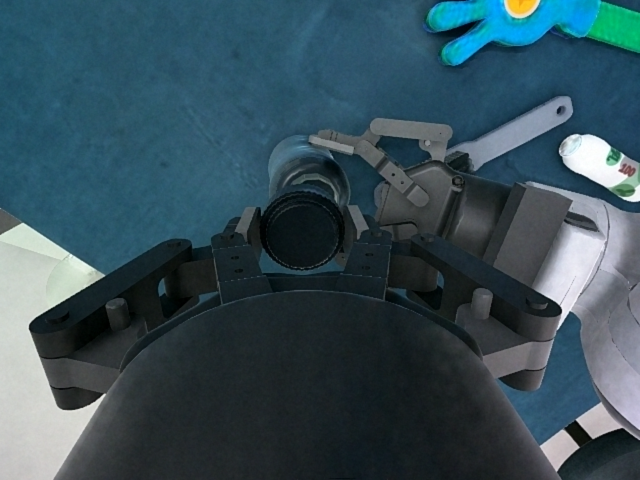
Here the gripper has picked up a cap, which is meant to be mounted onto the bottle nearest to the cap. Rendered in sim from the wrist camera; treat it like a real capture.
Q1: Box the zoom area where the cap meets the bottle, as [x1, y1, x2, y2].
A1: [210, 90, 390, 270]
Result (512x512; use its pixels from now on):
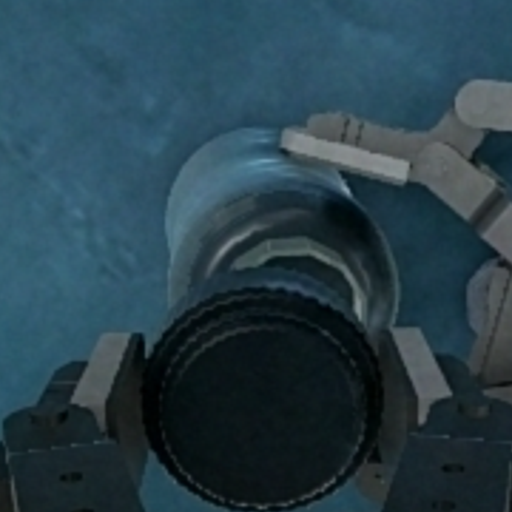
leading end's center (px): [262, 377]
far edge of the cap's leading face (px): [288, 477]
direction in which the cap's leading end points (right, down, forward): [-0.04, -0.38, 0.92]
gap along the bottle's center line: 5.68 cm
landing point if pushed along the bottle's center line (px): [246, 293]
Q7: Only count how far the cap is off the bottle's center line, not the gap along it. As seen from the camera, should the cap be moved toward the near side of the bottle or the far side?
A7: far
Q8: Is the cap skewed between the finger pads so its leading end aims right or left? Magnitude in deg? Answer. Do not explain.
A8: 0°
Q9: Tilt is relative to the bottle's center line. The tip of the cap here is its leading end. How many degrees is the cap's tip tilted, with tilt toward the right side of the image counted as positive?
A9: 4°
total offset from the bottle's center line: 1.30 cm
